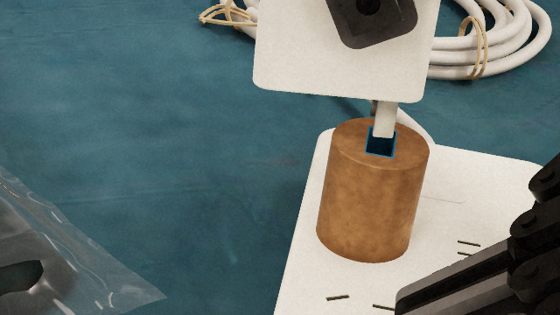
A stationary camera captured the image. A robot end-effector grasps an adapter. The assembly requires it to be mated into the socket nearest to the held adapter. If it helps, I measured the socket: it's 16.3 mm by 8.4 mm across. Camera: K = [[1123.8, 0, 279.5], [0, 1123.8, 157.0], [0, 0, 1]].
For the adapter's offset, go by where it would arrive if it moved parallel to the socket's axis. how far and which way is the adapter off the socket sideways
0.9 mm left
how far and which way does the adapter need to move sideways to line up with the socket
0.9 mm right
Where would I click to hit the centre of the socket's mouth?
(381, 141)
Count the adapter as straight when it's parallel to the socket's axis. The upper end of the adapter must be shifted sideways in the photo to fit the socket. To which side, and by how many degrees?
Right, 1.6°
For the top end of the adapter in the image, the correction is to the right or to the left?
right
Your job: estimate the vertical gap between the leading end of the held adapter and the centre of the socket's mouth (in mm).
6.5 mm
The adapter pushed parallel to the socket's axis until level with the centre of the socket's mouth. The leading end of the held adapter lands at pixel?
(377, 144)
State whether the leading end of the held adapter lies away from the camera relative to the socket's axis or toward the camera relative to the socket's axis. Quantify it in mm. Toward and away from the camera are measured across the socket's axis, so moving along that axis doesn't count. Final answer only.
Toward, 2.3 mm
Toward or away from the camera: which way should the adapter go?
Away from the camera
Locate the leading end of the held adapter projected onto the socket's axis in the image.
(384, 123)
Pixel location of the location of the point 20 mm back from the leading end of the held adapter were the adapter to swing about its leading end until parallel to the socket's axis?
(392, 68)
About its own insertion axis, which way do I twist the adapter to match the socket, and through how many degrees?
Clockwise, through 8.0 degrees.
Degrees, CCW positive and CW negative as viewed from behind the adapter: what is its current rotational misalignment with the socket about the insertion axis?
8.0°
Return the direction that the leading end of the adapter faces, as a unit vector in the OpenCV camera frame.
[-0.10, 0.85, 0.52]
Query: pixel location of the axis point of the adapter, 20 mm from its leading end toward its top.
(390, 68)
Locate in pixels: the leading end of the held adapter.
(381, 126)
